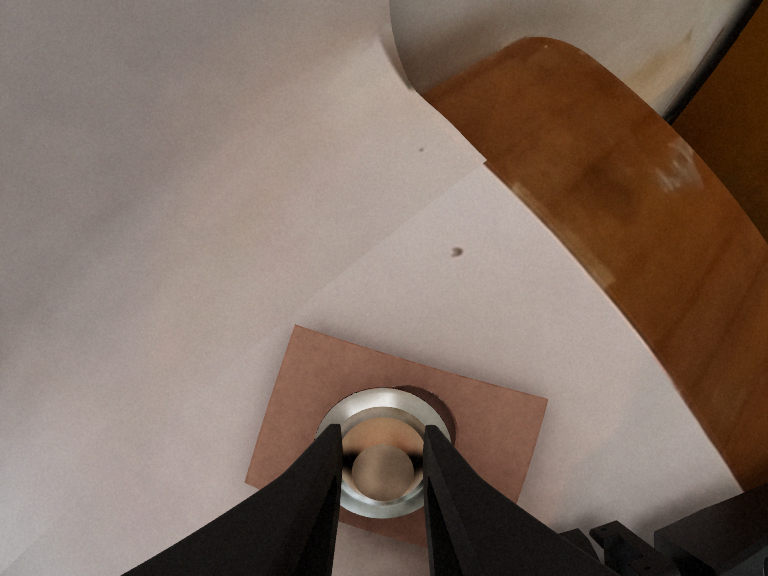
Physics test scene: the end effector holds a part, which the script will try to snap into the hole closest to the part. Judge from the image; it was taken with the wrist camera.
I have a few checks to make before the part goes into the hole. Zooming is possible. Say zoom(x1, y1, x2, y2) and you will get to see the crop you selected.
zoom(280, 340, 500, 560)
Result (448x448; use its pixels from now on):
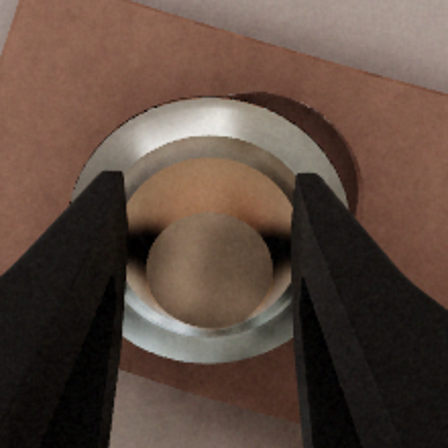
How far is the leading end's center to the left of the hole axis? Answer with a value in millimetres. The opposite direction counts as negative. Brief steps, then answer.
Leading end at [208, 233], hole at [253, 201]
Gap along the axis ≈ 39.3 mm
Pushed straight in, it lands at [223, 203]
Its miss has a component of 29.8 px to the left
Scale that way ≈ 4.76 px/mm
Offset = 29.8 / 4.76 = 6.3 mm
Final answer: +6.3
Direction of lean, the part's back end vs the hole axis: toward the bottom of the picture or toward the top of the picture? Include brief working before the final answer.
Leading end at [208, 233]
20 mm back along its center line: [209, 271]
If it were straight, that would be at [197, 256]
The difference has a component of 14.9 px toward the bottom of the picture
At about 6.95 px/mm, that's 14.9 / 6.95 = 2.1 mm
Its back end leans asin(2.1 / 20) = 6° that way, so its leading end points toward the top of the picture
Final answer: down
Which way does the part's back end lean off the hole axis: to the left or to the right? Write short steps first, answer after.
Leading end at [208, 233]
20 mm back along its center line: [209, 271]
If it were straight, that would be at [197, 256]
The difference has a component of 11.9 px to the right
At about 7.35 px/mm, that's 11.9 / 7.35 = 1.6 mm
Its back end leans asin(1.6 / 20) = 5° that way, so its leading end points to the left
Final answer: right
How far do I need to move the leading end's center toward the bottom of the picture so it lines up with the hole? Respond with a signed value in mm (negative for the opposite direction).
-0.4
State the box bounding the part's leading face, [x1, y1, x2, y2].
[68, 95, 349, 358]
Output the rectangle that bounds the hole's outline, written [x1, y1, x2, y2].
[143, 92, 363, 306]
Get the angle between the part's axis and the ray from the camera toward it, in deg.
16
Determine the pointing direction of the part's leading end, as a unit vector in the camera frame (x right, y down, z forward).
[-0.01, 0.16, 0.99]
